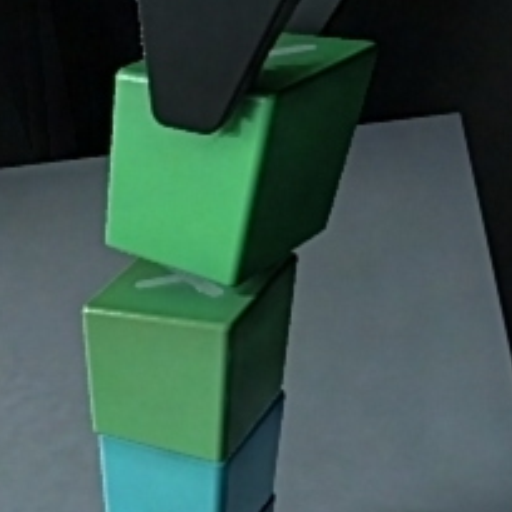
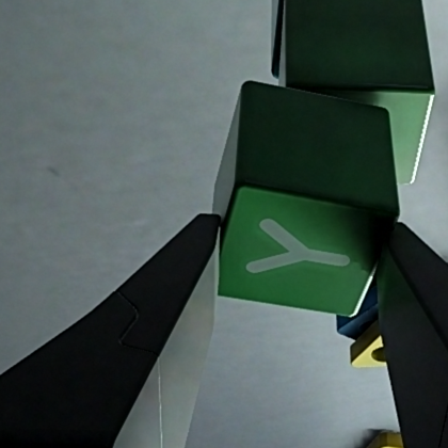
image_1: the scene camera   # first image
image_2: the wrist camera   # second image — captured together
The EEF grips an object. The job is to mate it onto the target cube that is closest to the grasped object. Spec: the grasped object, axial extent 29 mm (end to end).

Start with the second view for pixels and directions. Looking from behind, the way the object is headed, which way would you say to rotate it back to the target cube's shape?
Counterclockwise.
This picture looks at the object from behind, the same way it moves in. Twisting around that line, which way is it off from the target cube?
Clockwise.
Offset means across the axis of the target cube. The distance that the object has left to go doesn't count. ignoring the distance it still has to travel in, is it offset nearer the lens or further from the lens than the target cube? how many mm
nearer the lens, 0.8 mm
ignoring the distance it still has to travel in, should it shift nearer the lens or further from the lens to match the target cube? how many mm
further from the lens, 0.8 mm
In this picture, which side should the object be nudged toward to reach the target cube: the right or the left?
It should be nudged toward the right.
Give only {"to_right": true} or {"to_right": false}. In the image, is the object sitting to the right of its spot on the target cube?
{"to_right": false}
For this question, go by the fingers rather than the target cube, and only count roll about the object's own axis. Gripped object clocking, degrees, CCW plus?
-11°
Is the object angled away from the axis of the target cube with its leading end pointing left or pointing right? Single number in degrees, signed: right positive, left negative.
0
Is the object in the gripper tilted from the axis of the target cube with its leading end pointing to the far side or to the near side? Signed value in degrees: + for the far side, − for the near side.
8
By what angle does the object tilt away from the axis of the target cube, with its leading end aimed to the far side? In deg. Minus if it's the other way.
8
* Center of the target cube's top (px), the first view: (188, 278)
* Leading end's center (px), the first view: (212, 238)
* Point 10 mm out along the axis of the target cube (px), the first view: (189, 223)
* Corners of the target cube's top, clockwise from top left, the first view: (77, 307), (153, 239), (302, 248), (232, 327)
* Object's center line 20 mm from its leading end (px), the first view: (233, 121)
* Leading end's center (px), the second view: (300, 148)
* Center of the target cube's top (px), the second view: (354, 138)
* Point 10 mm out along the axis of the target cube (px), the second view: (356, 176)
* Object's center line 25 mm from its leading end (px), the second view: (299, 238)
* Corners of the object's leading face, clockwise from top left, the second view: (243, 75), (392, 106), (350, 212), (213, 187)
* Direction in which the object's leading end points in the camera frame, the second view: [-0.05, -0.65, 0.76]
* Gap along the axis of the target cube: 2.6 mm
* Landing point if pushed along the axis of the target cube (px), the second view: (299, 138)
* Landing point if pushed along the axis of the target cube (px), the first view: (212, 252)
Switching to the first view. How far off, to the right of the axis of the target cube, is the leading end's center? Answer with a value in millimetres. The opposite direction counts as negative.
4.1
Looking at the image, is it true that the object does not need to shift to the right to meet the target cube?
Yes
